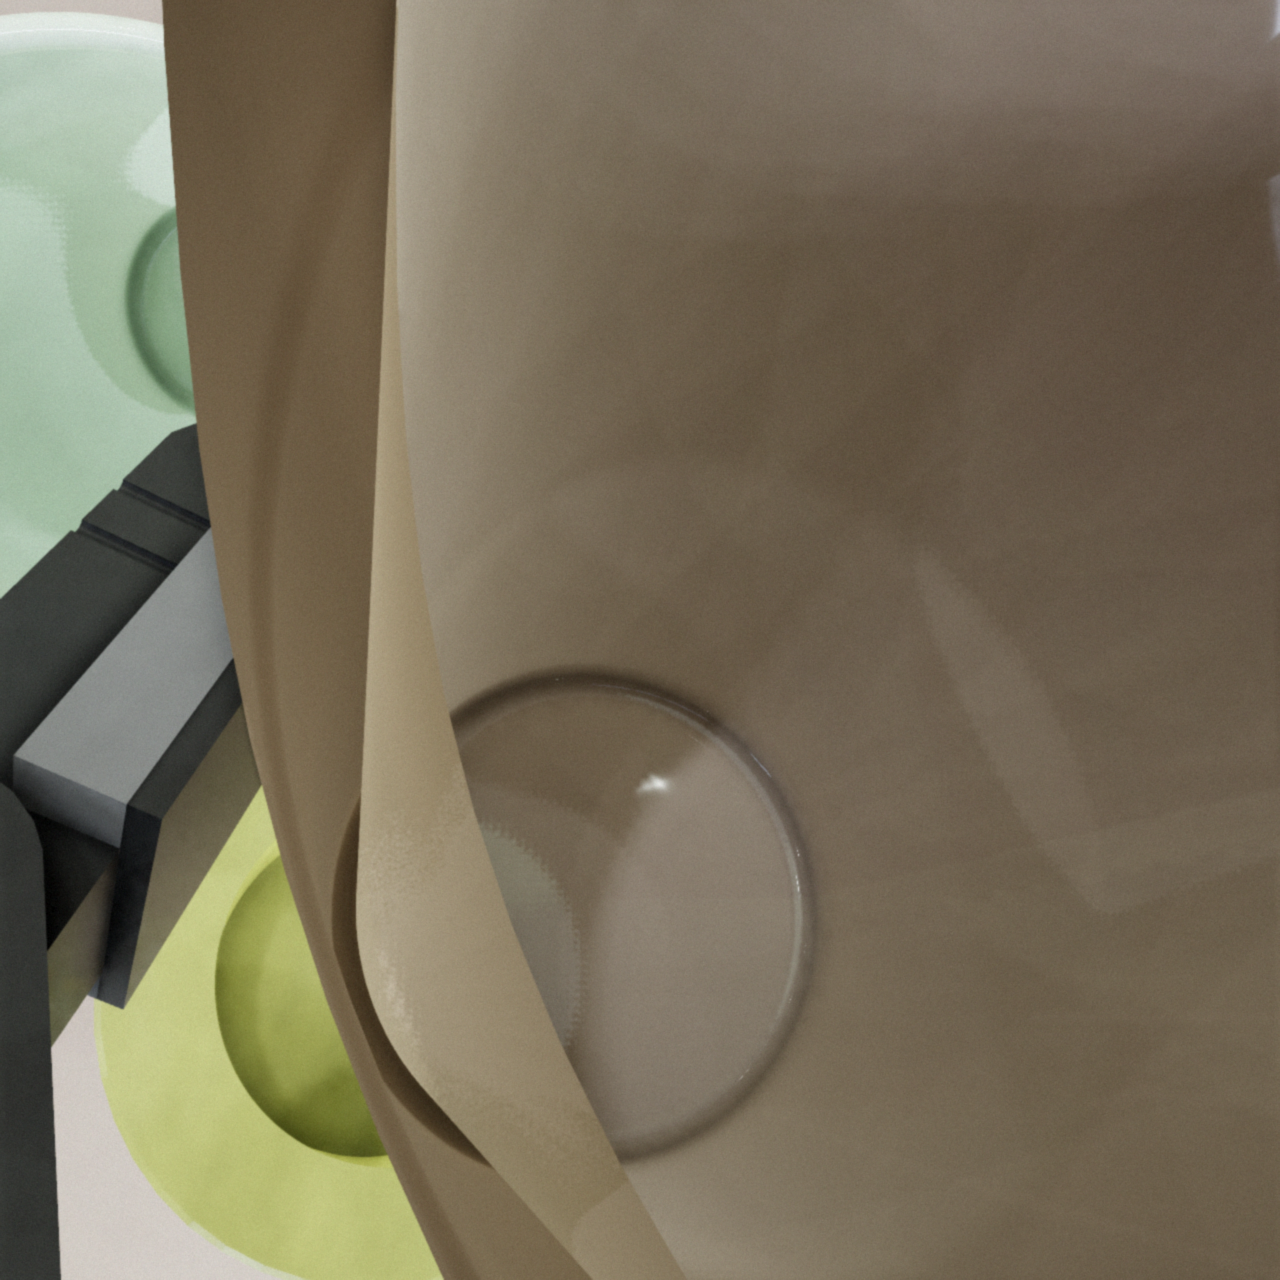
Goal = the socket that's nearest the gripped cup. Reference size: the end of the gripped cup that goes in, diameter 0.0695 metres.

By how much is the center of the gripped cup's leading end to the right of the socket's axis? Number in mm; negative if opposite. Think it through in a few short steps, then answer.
Leading end at (593, 902), socket at (412, 962)
Gap along the axis ≈ 96.0 mm
Pushed straight in, it lands at (435, 971)
Its miss has a component of 23.7 px to the right
Scale that way ≈ 4.85 px/mm
Offset = 23.7 / 4.85 = 4.9 mm
Answer: 4.9

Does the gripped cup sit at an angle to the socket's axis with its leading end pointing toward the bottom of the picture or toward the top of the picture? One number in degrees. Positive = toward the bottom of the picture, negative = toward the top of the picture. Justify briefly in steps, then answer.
Leading end at (593, 902)
50 mm back along its center line: (756, 832)
If it were straight, that would be at (787, 817)
The difference has a component of 17.4 px toward the bottom of the picture
At about 11.42 px/mm, that's 17.4 / 11.42 = 1.5 mm
Its rear end leans asin(1.5 / 50) = 2° that way, so its leading end points toward the top of the picture
Answer: -2

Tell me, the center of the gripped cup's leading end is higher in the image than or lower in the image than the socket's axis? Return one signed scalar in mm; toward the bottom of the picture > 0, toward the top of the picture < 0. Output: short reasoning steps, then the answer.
Leading end at (593, 902), socket at (412, 962)
Gap along the axis ≈ 96.0 mm
Pushed straight in, it lands at (435, 971)
Its miss has a component of 7.3 px toward the bottom of the picture
Scale that way ≈ 5.08 px/mm
Offset = 7.3 / 5.08 = 1.4 mm
Answer: 1.4
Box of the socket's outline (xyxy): [214, 783, 584, 1167]
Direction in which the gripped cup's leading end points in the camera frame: [-0.32, 0.34, 0.88]
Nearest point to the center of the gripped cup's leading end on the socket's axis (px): (557, 888)
